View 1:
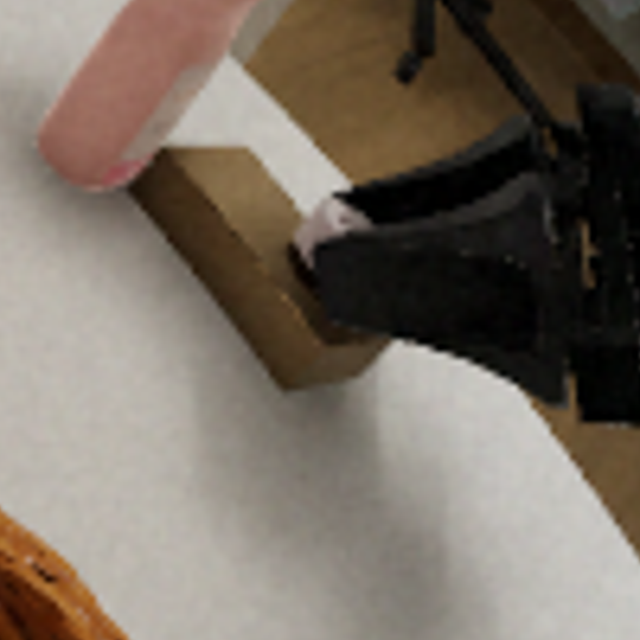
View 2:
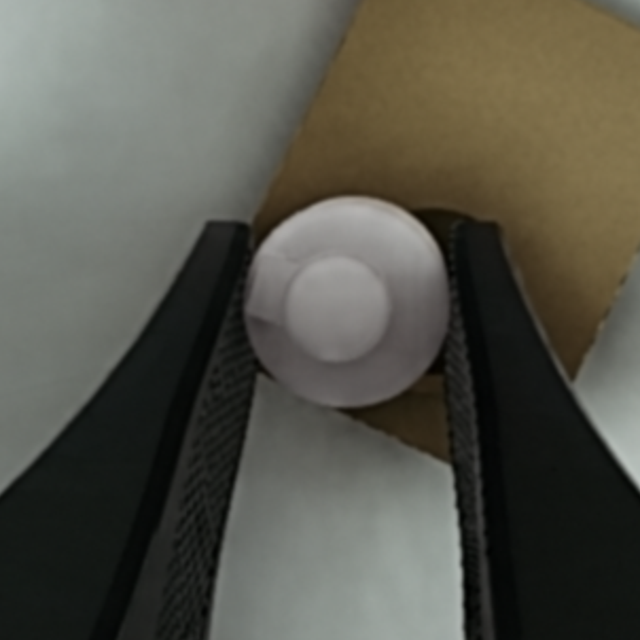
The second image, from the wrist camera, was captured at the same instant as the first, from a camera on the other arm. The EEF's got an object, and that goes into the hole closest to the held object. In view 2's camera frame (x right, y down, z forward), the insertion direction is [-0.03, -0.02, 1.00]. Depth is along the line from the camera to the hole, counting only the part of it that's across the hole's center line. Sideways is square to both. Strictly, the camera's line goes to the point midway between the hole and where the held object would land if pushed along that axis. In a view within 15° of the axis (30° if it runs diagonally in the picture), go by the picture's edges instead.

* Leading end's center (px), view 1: [329, 267]
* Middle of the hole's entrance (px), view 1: [320, 281]
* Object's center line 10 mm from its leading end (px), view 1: [348, 244]
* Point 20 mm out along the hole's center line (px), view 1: [360, 237]
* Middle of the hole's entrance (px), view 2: [432, 300]
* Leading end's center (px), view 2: [354, 289]
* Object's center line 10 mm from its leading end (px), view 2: [349, 300]
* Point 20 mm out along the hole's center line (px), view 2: [431, 325]
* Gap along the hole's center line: 9.7 mm
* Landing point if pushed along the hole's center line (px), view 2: [360, 279]
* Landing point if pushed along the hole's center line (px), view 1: [309, 288]

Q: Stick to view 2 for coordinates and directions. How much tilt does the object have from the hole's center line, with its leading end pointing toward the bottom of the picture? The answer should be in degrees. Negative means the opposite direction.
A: 1

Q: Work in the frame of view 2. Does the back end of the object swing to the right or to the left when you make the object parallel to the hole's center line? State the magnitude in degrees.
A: 0°

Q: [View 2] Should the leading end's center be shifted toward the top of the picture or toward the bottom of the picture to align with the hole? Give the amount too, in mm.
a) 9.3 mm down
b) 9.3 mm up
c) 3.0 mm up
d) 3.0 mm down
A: d

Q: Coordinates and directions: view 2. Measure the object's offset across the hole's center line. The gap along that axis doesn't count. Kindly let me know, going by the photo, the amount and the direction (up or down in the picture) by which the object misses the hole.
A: Up, 3.0 mm
